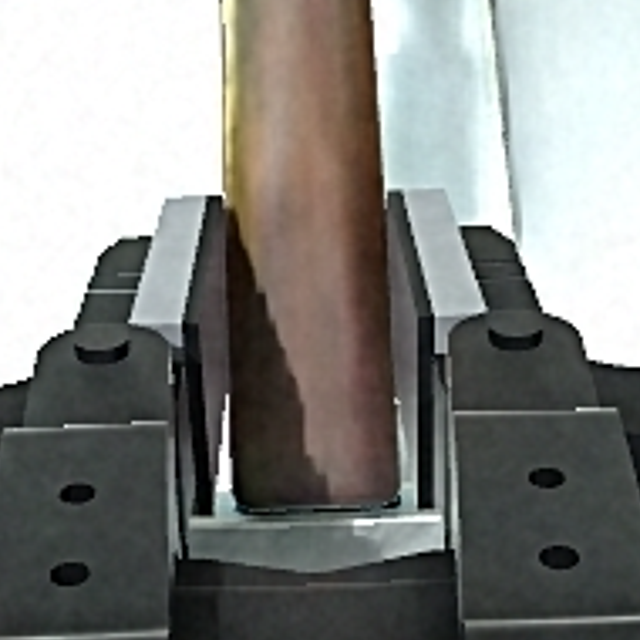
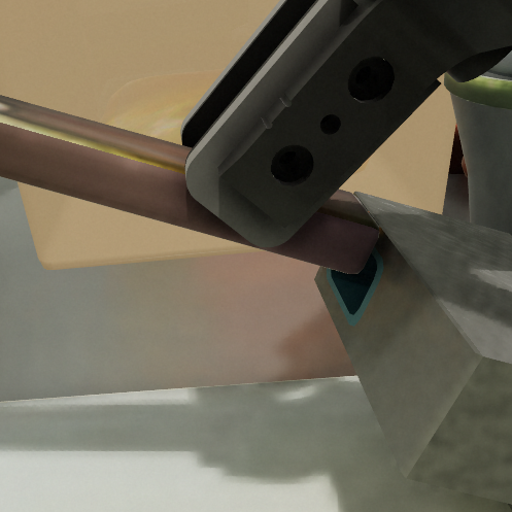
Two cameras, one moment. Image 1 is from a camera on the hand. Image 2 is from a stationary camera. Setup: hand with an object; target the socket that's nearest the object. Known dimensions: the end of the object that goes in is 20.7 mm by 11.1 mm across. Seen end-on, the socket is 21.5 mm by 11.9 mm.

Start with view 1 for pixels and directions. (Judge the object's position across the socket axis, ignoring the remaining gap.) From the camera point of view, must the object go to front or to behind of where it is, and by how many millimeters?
To behind, 7 mm

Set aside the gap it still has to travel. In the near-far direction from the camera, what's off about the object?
It's too near the camera.
